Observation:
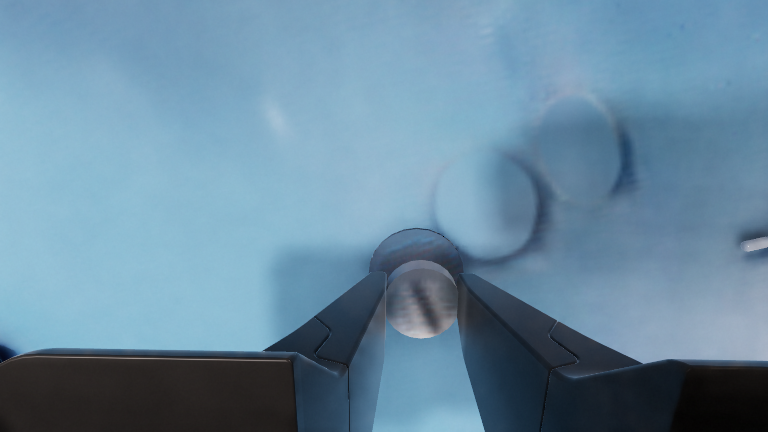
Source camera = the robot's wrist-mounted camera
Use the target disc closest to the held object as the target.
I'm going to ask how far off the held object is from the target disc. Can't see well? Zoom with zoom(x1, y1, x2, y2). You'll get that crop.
zoom(320, 170, 500, 350)
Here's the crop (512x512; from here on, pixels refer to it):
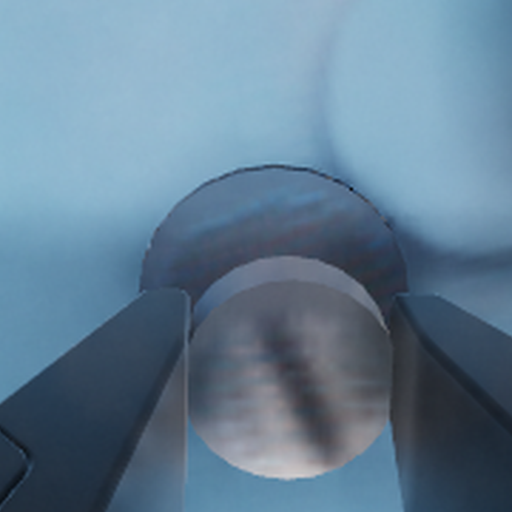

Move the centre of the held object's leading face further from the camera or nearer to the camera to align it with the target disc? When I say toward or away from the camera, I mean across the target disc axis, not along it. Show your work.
Leading end at (285, 353), target disc at (273, 297)
Gap along the axis ≈ 17.4 mm
Pushed straight on, it lands at (274, 281)
Its miss has a component of 15.2 px nearer to the camera
Scale that way ≈ 8.36 px/mm
Offset = 15.2 / 8.36 = 1.8 mm
=> Further

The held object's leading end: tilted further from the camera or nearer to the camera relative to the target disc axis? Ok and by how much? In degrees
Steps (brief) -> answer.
Leading end at (285, 353)
10 mm back along its center line: (293, 403)
If it were straight, that would be at (292, 405)
The difference has a component of 1.6 px nearer to the camera
At about 10.21 px/mm, that's 1.6 / 10.21 = 0.2 mm
Its rear end leans asin(0.2 / 10) = 1° that way, so its leading end points further from the camera
=> Further, 1°
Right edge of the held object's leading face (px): (388, 339)
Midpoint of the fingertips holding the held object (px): (272, 346)
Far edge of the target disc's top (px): (291, 417)
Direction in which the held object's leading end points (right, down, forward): [0.01, -0.26, 0.97]
